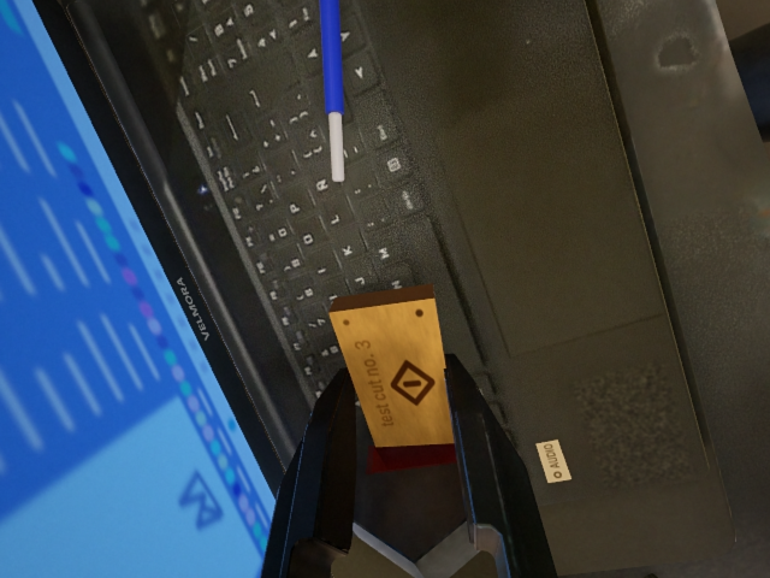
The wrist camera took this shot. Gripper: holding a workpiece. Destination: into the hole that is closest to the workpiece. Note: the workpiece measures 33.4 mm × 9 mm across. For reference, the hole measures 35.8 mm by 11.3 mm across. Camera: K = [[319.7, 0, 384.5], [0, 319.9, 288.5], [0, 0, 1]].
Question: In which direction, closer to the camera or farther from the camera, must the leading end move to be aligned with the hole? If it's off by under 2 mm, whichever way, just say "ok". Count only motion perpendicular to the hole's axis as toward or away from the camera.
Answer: ok

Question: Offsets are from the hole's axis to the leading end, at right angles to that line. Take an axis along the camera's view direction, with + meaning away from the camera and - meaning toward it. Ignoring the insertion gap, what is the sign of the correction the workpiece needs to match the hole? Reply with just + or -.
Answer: -

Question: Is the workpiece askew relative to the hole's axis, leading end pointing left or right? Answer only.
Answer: Left

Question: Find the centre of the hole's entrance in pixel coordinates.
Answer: (412, 453)

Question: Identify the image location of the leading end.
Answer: (416, 435)

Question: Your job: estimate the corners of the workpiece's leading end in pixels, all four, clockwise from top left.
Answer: (378, 428), (455, 423), (458, 443), (375, 447)

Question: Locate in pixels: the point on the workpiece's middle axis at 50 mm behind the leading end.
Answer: (392, 342)

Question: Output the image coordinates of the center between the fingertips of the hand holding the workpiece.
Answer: (399, 362)

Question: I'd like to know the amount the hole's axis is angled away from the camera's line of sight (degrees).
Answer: 35 degrees

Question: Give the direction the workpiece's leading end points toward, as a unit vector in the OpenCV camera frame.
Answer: [0.21, 0.85, 0.48]

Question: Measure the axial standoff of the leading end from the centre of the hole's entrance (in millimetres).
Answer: 7.5 mm

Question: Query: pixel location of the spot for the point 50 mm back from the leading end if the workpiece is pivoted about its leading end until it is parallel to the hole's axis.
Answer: (374, 348)

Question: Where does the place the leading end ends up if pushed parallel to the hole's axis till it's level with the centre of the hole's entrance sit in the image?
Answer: (420, 445)

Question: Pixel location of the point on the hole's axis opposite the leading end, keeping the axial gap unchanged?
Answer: (407, 443)
